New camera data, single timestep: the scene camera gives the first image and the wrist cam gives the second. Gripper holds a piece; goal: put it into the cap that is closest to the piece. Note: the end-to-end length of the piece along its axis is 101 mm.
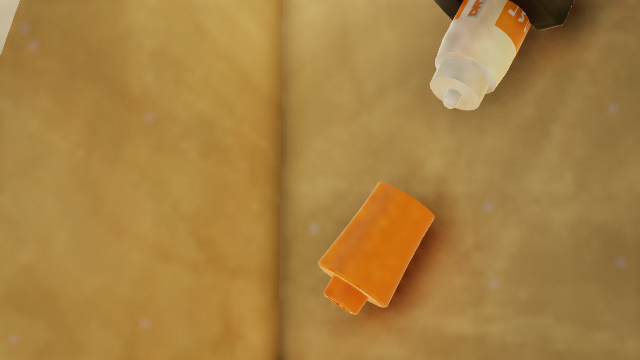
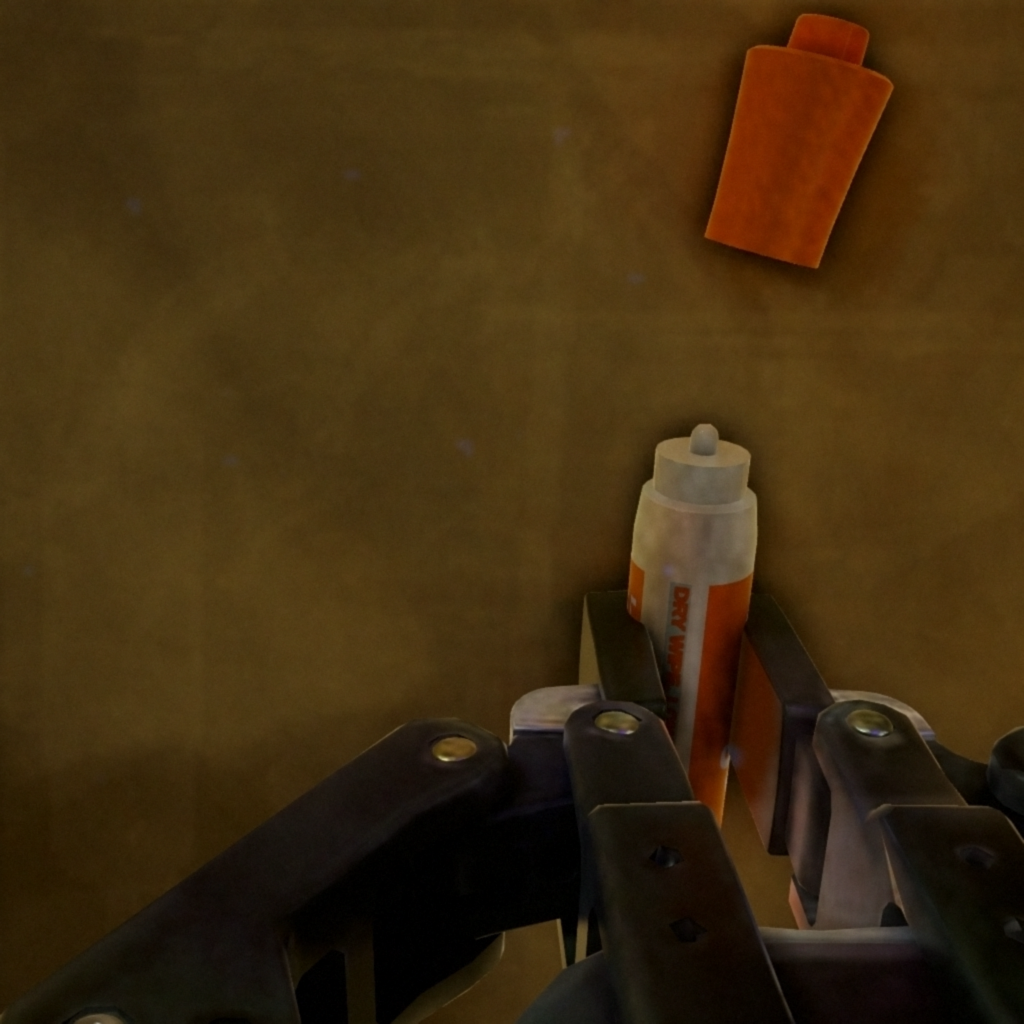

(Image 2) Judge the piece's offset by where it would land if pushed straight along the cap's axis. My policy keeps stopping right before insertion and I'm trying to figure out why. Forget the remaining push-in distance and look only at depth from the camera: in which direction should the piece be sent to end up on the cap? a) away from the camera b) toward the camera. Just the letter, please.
a
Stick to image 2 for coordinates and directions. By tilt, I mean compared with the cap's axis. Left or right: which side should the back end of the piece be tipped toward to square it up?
Left
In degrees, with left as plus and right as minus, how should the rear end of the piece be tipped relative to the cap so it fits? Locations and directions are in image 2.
+11.4°
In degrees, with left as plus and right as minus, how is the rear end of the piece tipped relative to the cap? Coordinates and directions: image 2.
-11.4°
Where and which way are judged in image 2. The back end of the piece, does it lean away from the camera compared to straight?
Yes
